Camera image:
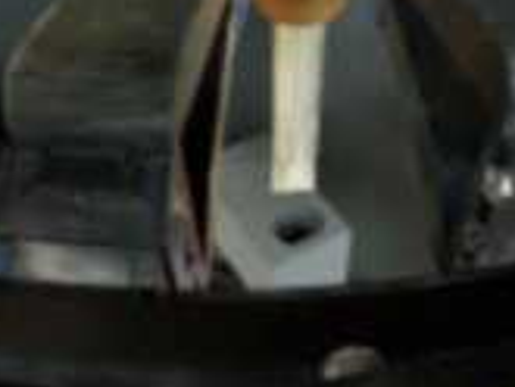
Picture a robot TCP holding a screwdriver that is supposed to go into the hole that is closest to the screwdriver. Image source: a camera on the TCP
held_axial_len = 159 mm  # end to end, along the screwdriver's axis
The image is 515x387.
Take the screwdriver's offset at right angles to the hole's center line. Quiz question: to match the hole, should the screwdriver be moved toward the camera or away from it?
Toward it

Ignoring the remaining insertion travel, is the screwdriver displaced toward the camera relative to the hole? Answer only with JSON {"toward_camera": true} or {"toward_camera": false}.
{"toward_camera": false}

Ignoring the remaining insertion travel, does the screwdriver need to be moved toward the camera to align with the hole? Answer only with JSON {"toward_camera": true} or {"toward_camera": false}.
{"toward_camera": true}

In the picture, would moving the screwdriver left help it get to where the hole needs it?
No

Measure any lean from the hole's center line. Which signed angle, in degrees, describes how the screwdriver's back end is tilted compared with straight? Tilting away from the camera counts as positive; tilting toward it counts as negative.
-4.7°

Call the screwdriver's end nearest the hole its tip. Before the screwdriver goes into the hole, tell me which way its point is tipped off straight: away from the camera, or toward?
Away

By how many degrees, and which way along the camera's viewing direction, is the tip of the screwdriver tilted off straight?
4.7° away from the camera
